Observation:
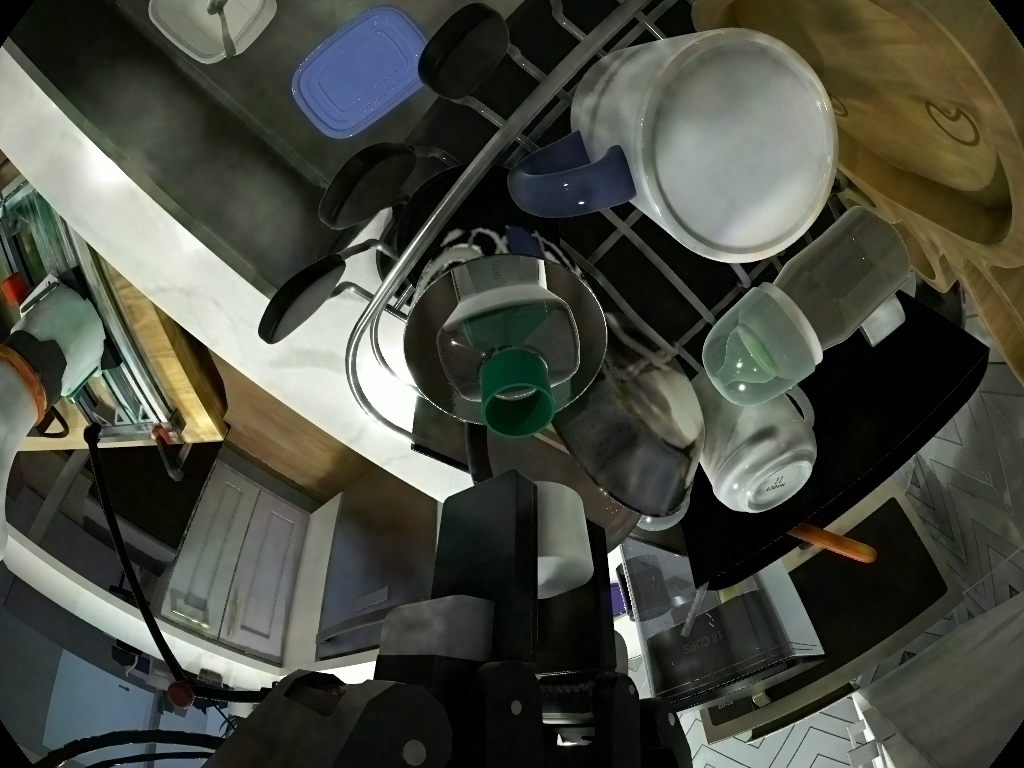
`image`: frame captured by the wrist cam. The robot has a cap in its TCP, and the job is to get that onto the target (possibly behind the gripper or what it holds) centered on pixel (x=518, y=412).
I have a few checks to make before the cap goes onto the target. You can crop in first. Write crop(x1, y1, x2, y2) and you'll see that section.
crop(380, 360, 670, 650)
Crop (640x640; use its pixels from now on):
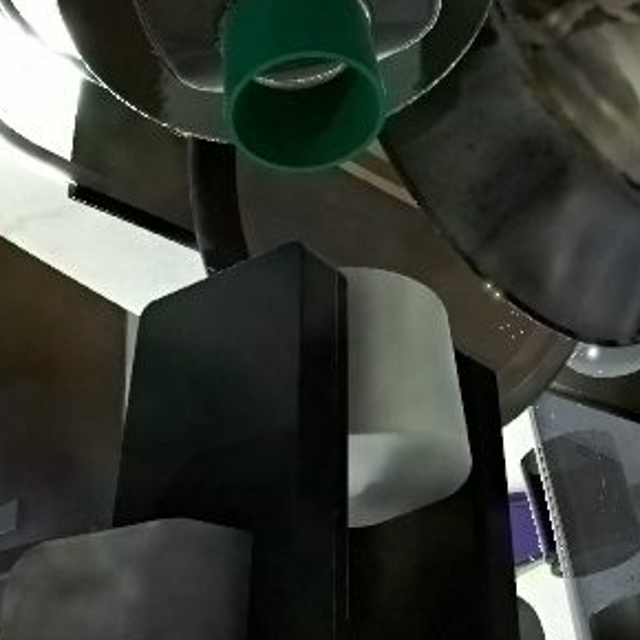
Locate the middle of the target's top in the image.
(306, 115)
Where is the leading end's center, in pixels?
(338, 333)
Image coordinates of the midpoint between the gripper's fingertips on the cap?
(339, 340)
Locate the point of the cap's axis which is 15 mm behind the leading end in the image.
(349, 458)
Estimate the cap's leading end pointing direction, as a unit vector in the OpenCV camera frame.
[-0.04, -0.63, 0.78]
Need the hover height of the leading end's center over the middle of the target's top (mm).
29 mm
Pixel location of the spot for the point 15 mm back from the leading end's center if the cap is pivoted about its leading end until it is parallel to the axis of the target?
(356, 457)
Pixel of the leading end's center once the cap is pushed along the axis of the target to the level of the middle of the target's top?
(310, 144)
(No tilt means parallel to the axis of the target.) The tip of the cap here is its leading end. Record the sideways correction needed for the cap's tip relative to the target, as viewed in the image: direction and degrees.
Left, 3°
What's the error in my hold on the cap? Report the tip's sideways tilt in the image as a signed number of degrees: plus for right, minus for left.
3°
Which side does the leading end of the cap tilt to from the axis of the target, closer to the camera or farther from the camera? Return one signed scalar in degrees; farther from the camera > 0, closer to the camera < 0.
0
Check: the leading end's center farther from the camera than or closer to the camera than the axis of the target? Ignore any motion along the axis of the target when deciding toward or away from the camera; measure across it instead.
farther
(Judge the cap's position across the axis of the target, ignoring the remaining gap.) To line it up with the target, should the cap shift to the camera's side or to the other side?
the camera's side
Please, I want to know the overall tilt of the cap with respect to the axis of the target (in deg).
3 degrees
